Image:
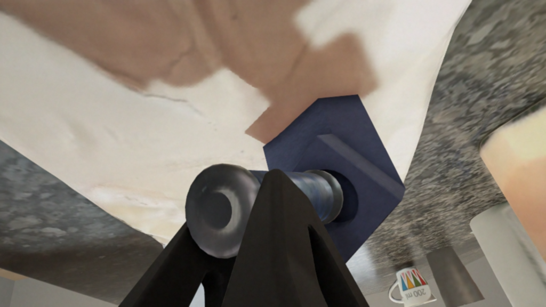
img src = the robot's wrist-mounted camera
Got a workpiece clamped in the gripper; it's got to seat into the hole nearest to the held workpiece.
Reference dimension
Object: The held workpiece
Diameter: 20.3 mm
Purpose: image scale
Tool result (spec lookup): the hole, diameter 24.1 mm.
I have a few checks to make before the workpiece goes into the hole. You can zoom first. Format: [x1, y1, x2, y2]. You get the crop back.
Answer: [190, 77, 420, 307]
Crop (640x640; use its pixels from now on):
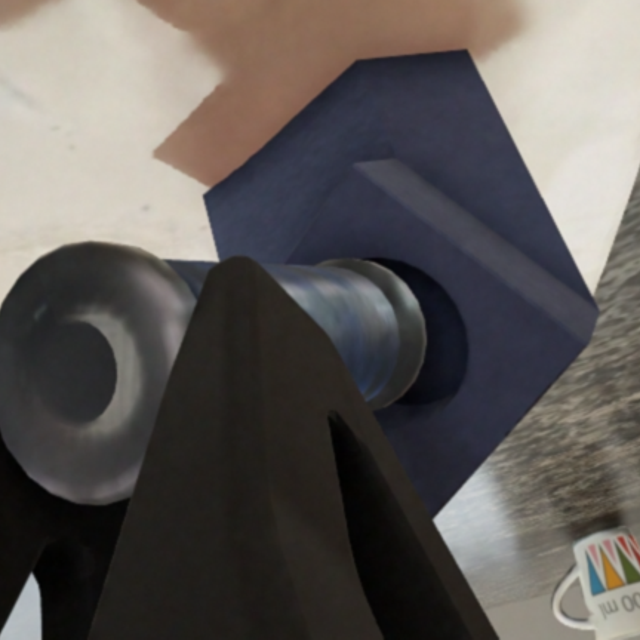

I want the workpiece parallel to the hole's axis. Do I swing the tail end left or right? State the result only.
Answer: Right

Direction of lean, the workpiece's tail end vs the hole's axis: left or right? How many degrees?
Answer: 4 deg left

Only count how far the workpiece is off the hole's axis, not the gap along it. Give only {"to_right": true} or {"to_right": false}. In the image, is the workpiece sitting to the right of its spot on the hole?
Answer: {"to_right": false}

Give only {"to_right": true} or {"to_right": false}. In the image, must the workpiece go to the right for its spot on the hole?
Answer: {"to_right": true}

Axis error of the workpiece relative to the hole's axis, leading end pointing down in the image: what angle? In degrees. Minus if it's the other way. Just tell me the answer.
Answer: 9

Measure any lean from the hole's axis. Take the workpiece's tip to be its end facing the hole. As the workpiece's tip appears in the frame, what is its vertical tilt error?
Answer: Tip tilted down

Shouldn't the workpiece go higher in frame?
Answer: No

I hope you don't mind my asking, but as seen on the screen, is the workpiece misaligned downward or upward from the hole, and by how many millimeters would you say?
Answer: Upward, 2.0 mm

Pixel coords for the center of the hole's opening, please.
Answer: (380, 343)

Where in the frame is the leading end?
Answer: (354, 334)

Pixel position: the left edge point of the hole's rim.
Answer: (298, 334)

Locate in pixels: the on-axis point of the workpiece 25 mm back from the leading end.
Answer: (270, 346)

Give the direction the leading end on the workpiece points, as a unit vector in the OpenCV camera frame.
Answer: [0.49, 0.07, 0.87]

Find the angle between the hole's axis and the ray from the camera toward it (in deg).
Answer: 21

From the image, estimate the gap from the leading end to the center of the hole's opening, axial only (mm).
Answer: 4.8

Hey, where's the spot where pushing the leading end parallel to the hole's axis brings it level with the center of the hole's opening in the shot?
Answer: (365, 327)

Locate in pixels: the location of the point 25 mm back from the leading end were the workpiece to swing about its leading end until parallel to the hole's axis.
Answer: (283, 382)

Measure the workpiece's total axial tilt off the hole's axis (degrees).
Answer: 10

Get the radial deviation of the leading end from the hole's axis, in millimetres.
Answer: 3.0
